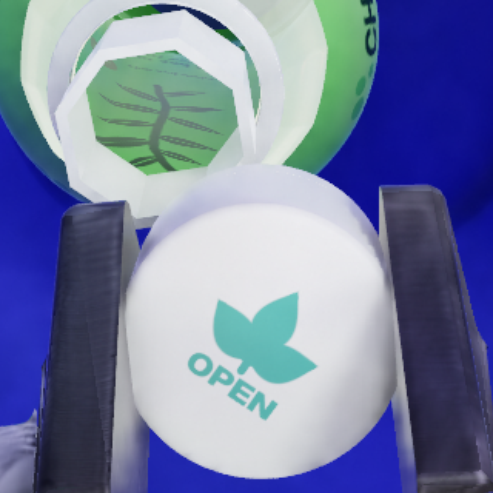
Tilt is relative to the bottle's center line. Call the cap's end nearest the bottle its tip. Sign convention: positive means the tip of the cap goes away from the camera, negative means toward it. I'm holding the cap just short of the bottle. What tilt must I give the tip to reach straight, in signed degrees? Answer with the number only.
-7

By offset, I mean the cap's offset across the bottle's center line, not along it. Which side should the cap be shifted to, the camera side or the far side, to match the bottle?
The camera side, 15 mm.

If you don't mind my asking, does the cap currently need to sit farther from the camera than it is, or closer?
closer

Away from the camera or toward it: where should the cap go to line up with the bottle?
Toward it

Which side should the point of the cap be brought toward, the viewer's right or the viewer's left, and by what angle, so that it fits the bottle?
The viewer's left, 2°

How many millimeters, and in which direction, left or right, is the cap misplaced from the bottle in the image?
14 mm, right

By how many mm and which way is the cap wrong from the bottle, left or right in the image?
14 mm right

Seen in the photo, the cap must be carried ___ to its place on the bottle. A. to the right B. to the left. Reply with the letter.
B
